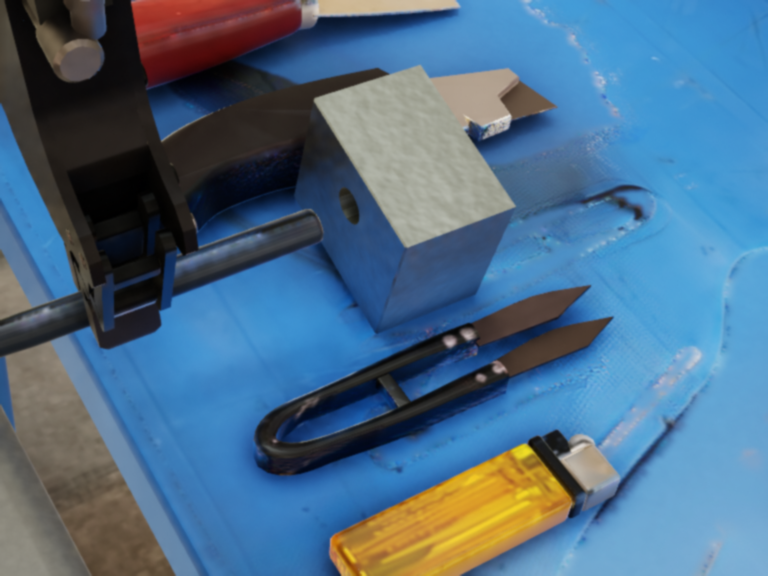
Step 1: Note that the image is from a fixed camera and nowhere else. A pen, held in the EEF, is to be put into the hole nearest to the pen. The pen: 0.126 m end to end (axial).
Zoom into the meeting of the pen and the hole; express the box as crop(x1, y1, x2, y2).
crop(150, 90, 430, 370)
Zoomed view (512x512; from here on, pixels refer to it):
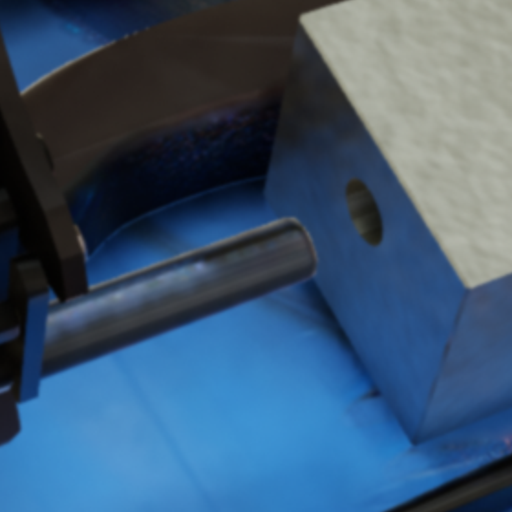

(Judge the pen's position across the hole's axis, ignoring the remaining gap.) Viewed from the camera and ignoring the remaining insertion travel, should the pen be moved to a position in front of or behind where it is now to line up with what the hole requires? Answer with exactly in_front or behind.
behind

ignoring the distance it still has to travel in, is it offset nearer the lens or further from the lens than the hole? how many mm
nearer the lens, 7.5 mm

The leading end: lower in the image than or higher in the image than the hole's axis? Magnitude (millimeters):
Lower, 2.0 mm

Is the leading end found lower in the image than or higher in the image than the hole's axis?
Lower

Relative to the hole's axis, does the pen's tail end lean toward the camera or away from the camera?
Away
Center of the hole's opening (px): (364, 212)
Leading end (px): (308, 245)
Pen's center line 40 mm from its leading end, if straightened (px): (77, 328)
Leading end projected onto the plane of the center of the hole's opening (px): (385, 218)
